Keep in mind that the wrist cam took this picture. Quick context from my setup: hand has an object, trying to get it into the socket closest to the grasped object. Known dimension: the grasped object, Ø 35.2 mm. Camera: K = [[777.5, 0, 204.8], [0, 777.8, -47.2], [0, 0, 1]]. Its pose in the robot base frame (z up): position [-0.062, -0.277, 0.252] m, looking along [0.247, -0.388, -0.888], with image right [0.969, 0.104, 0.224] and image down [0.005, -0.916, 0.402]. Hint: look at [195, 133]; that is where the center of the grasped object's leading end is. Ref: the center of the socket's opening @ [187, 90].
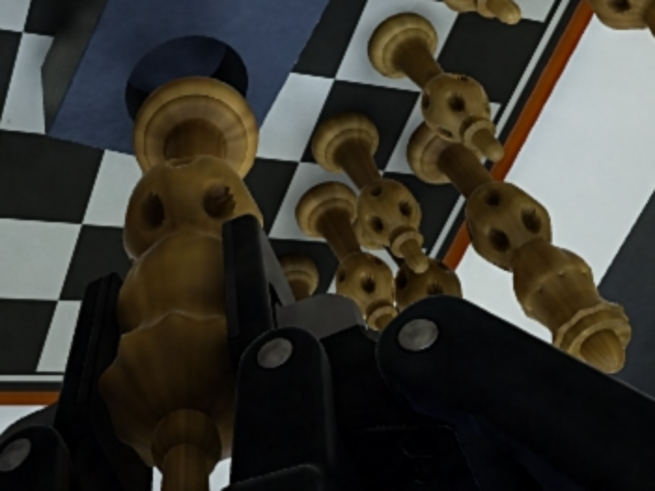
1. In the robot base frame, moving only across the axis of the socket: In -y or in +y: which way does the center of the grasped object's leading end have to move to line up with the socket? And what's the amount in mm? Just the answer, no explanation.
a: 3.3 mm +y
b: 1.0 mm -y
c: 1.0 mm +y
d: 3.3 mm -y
c
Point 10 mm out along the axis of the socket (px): [194, 109]
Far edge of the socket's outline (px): [204, 137]
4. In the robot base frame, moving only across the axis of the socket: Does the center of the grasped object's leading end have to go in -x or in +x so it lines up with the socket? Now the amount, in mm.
+x, 1.8 mm
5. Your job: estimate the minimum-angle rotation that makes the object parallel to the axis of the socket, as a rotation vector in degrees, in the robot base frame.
[12, 14, 0]
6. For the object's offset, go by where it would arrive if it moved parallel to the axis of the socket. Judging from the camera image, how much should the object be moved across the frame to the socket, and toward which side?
2.0 mm toward the right
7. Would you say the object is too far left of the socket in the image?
Yes
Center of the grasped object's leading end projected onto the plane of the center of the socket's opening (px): [181, 93]
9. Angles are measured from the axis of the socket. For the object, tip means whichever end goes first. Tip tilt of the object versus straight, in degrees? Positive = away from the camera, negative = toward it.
+17°
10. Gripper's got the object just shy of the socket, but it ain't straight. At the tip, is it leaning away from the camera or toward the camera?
Away
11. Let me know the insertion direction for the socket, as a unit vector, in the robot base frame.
[0.00, 0.00, -1.00]
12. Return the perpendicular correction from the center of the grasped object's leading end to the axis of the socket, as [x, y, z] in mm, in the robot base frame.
[1.8, 1.0, 0.0]
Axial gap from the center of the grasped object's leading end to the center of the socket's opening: 20.0 mm
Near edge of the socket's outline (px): [169, 40]
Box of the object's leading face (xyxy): [133, 74, 257, 190]
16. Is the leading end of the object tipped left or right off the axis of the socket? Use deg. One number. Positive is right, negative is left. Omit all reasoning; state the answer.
8
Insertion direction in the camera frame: [-0.22, -0.40, 0.89]
